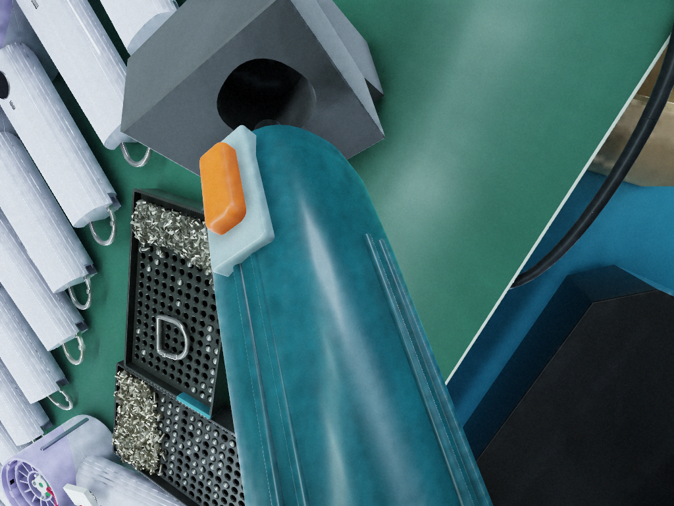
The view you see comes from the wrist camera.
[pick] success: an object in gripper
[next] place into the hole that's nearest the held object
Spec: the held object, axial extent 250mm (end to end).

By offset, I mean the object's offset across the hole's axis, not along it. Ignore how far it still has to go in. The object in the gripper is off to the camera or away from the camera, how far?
Away from the camera, 7 mm.

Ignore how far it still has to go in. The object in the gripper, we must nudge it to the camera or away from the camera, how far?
To the camera, 7 mm.

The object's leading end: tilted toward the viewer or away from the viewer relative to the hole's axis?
away

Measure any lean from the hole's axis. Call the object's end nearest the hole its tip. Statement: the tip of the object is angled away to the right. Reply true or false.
false

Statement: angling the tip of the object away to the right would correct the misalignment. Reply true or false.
true

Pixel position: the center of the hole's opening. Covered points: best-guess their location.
(267, 105)

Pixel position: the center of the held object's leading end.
(268, 131)

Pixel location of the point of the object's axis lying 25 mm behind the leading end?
(283, 189)

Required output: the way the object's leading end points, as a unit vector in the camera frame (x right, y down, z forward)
[-0.27, -0.82, 0.51]

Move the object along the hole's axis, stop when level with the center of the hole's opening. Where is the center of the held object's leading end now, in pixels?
(267, 125)

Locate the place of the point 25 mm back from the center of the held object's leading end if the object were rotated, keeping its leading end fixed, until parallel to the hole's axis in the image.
(278, 196)
